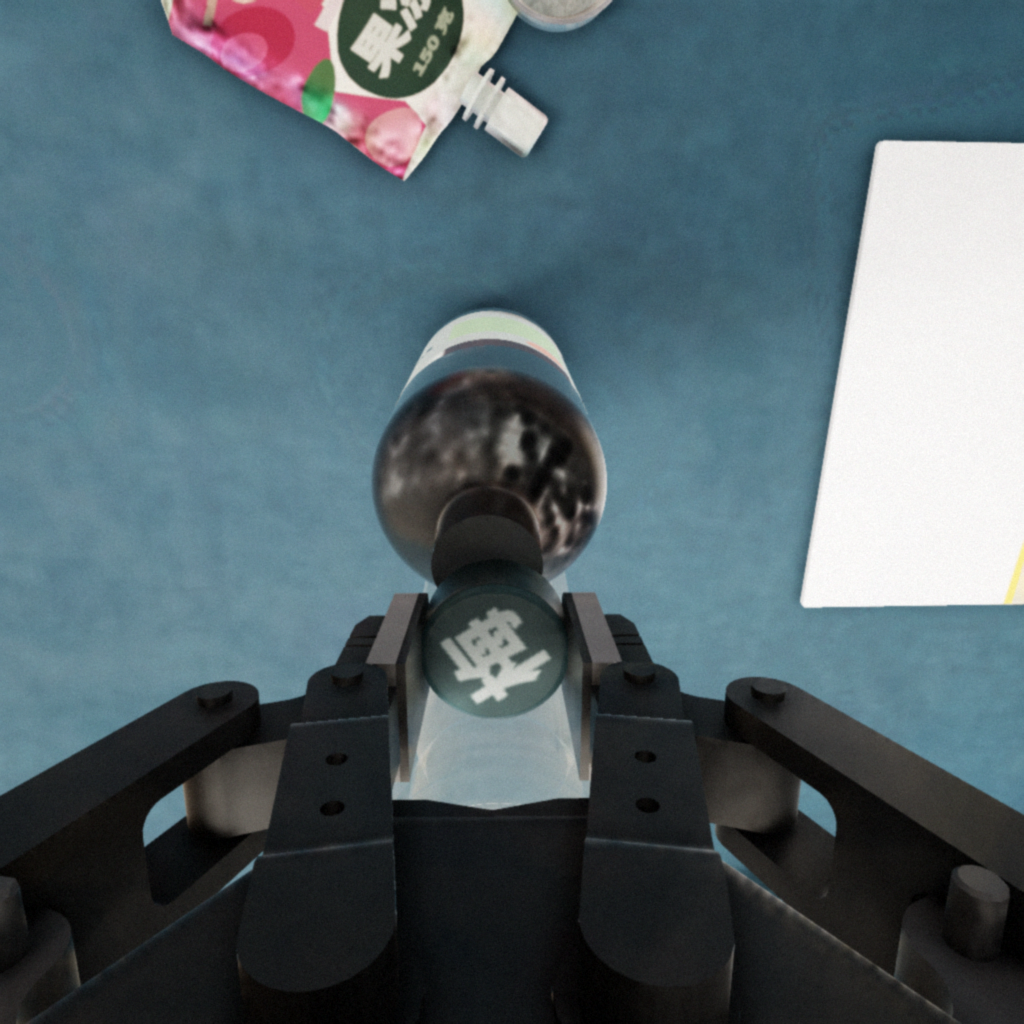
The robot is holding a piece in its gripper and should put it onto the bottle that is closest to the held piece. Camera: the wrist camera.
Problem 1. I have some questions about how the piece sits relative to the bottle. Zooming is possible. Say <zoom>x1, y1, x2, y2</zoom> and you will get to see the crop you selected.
<zoom>320, 460, 630, 770</zoom>
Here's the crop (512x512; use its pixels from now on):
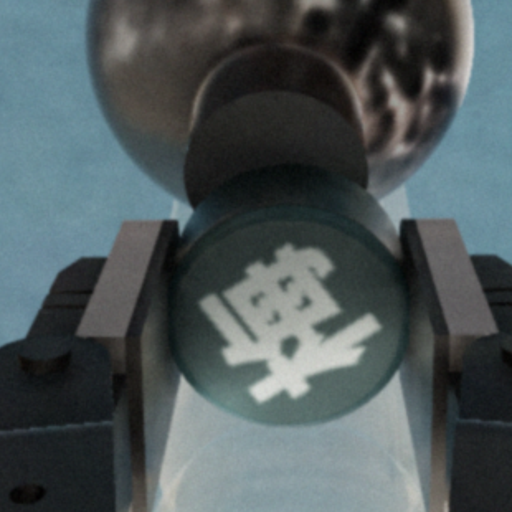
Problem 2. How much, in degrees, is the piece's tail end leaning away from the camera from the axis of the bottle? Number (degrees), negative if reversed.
-5
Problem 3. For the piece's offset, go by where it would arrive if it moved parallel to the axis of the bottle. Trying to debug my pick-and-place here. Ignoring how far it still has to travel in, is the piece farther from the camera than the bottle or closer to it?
Farther
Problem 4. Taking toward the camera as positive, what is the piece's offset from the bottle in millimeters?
-11.4 mm
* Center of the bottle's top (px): [276, 176]
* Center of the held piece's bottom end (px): [289, 269]
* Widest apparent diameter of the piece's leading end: 228 px
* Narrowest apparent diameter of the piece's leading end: 207 px
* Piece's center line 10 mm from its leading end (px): [289, 305]
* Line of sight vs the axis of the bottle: 27°
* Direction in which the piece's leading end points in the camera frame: [-0.01, -0.29, 0.96]
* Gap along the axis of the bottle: 0.0043 m
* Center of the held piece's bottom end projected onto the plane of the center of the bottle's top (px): [289, 253]
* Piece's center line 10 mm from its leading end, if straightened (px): [289, 312]
